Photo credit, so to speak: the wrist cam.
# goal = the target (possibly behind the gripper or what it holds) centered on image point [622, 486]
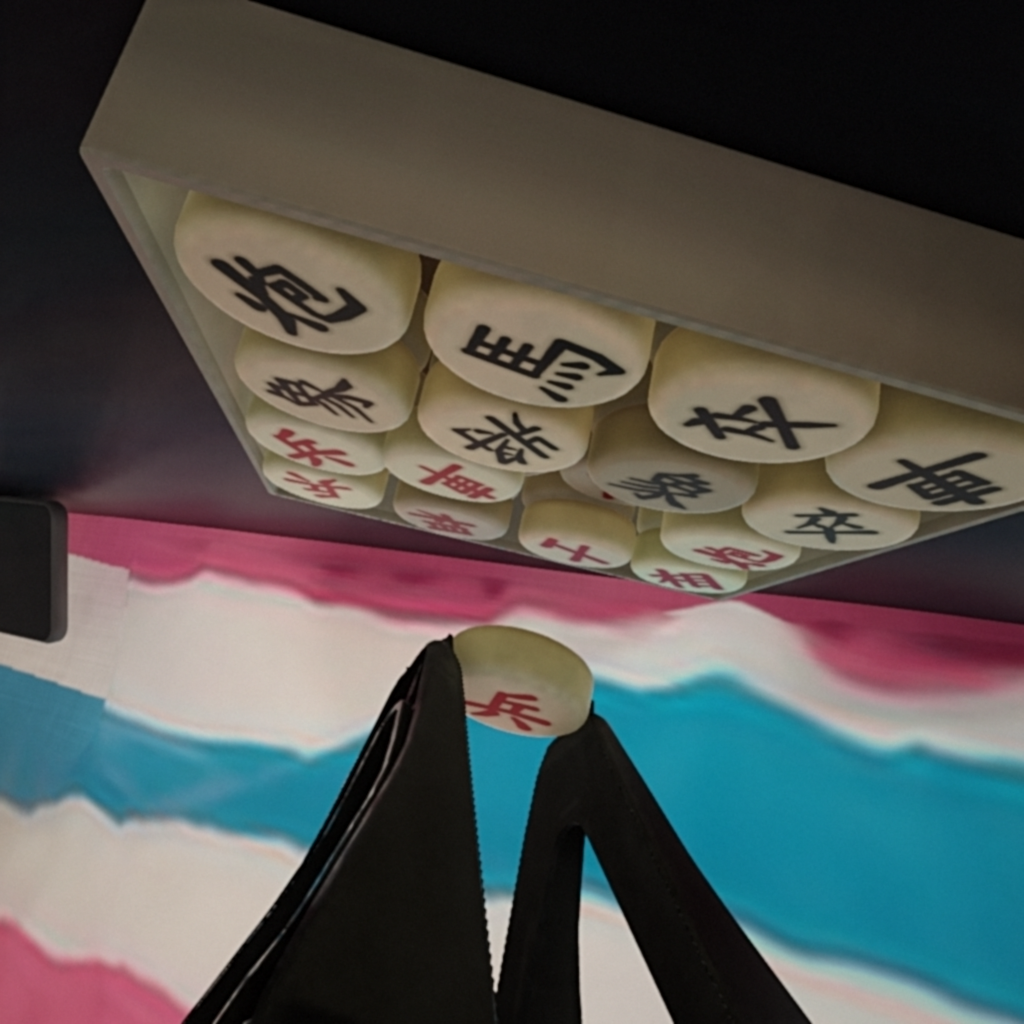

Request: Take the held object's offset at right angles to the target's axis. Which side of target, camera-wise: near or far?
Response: Near.

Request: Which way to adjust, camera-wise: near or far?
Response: Far.

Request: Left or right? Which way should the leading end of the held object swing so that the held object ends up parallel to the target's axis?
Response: Left

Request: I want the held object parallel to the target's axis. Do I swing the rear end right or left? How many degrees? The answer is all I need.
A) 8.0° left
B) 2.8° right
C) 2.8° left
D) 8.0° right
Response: B

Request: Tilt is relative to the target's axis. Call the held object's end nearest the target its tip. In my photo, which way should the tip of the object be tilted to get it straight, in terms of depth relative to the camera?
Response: Toward the camera

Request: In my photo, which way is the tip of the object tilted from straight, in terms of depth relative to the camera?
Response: Away from the camera

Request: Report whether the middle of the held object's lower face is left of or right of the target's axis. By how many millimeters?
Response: Left, 12.8 mm
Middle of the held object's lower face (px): (521, 659)
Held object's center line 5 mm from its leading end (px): (515, 685)
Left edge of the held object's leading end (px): (451, 642)
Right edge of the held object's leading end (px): (594, 677)
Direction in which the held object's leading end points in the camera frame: [0.25, -0.77, 0.59]
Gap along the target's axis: 38.1 mm
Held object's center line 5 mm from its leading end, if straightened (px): (516, 688)
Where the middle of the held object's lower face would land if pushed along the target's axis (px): (560, 462)
